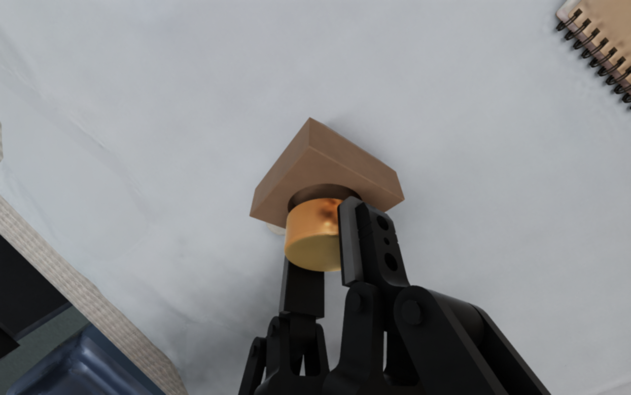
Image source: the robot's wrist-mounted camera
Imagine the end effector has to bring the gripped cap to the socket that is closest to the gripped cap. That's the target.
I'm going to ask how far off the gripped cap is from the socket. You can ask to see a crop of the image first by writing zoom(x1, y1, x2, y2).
zoom(270, 140, 410, 280)
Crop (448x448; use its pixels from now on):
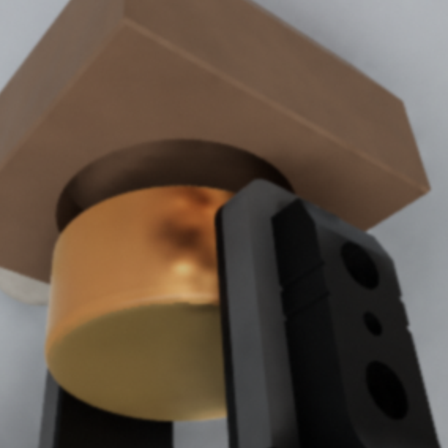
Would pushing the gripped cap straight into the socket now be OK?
Yes. It's lined up and straight, so push it straight in.
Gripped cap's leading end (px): [178, 264]
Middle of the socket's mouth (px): [176, 221]
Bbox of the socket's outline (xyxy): [55, 139, 298, 285]
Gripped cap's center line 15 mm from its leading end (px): [179, 348]
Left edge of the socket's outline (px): [56, 225]
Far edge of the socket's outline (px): [178, 285]
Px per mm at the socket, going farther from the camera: 3.5
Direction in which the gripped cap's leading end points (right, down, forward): [0.02, -0.76, 0.65]
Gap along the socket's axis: 9.0 mm
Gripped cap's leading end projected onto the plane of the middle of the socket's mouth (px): [176, 220]
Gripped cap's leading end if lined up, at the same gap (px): [178, 265]
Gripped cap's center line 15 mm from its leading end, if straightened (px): [181, 348]
